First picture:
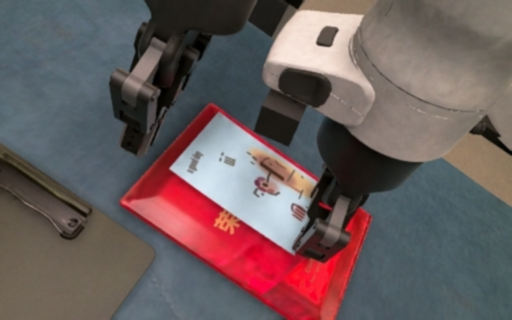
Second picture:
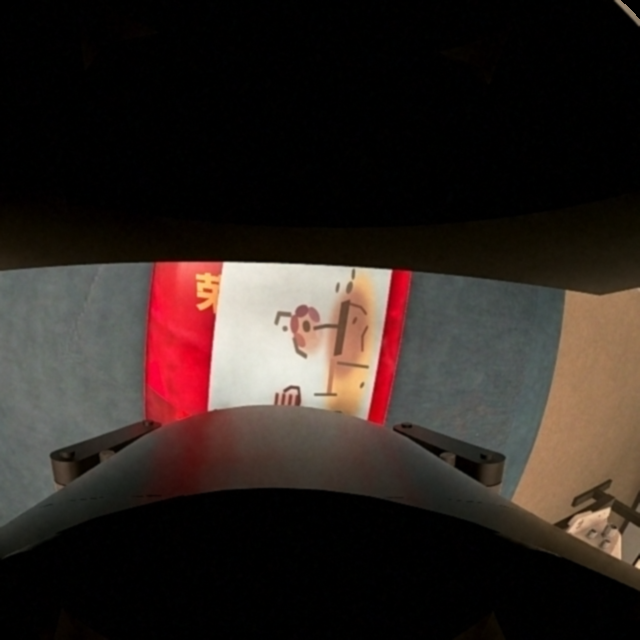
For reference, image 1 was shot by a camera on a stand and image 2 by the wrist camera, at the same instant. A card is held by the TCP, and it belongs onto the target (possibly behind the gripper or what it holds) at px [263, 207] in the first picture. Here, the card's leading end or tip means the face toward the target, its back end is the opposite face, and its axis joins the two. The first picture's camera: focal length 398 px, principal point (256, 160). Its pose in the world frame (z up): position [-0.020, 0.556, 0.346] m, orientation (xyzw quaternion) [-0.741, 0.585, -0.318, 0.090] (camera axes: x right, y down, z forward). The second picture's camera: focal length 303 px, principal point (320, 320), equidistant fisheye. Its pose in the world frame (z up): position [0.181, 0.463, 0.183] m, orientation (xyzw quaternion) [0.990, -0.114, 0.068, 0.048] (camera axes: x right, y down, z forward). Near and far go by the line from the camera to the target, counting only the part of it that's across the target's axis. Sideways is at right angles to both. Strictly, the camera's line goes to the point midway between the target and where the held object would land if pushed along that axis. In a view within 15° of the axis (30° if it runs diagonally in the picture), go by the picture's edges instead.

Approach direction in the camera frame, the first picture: [-0.37, 0.51, 0.78]
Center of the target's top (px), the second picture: (272, 340)
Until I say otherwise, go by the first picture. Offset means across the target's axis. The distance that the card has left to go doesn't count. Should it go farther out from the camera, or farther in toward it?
Farther in toward the camera, 12.9 mm.
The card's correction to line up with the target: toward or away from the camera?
Toward
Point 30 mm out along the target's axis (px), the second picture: (271, 349)
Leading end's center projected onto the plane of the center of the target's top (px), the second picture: (298, 332)
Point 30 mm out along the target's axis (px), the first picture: (275, 194)
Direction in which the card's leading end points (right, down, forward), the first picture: [-0.35, 0.50, 0.79]
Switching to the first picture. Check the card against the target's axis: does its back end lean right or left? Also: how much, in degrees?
0 degrees
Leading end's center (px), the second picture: (299, 334)
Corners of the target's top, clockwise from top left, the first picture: (216, 116), (358, 216), (320, 317), (147, 196)
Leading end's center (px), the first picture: (267, 189)
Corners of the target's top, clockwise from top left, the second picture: (196, 166), (398, 200), (349, 487), (164, 467)
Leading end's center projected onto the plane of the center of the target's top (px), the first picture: (264, 193)
